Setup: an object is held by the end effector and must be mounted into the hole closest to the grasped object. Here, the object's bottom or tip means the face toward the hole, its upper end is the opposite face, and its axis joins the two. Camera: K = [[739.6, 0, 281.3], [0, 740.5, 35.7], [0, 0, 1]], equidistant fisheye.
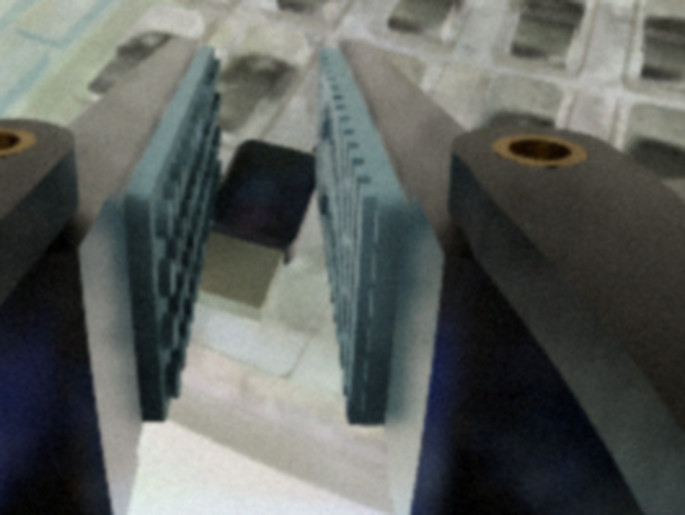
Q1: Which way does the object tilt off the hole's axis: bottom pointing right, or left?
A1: Left

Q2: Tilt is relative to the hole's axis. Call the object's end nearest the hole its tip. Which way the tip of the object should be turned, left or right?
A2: It should be turned to the right.
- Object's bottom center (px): (255, 238)
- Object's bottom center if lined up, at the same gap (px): (272, 244)

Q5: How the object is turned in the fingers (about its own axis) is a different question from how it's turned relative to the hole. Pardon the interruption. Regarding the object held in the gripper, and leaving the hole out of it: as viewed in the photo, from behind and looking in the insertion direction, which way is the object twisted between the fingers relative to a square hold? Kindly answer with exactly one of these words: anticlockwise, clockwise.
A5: clockwise

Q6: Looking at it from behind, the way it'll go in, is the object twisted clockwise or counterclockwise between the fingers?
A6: clockwise
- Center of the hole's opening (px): (280, 269)

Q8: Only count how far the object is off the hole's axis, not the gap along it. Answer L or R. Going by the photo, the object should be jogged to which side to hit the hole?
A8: R

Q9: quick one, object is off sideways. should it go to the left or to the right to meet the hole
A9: to the right

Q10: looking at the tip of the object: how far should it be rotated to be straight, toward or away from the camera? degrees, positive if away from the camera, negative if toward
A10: -4°

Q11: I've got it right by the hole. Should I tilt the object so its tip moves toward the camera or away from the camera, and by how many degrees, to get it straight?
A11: Tip toward the camera, 4°
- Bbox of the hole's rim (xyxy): [176, 176, 377, 380]

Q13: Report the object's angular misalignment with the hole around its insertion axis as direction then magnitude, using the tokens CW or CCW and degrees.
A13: CCW 9

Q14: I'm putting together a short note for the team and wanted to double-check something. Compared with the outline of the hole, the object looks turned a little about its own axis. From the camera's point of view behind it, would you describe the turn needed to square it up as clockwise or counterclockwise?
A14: Clockwise

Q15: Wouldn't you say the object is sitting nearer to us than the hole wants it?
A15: No

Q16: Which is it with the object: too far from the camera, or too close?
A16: Too far from the camera, 2.3 mm.
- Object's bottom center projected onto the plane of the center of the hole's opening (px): (263, 262)
